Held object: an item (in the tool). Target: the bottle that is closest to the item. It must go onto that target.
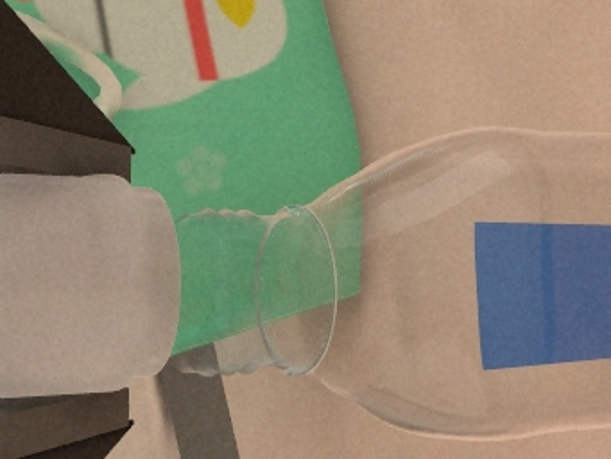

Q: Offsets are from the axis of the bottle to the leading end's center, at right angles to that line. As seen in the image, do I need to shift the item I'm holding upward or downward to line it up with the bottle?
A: downward
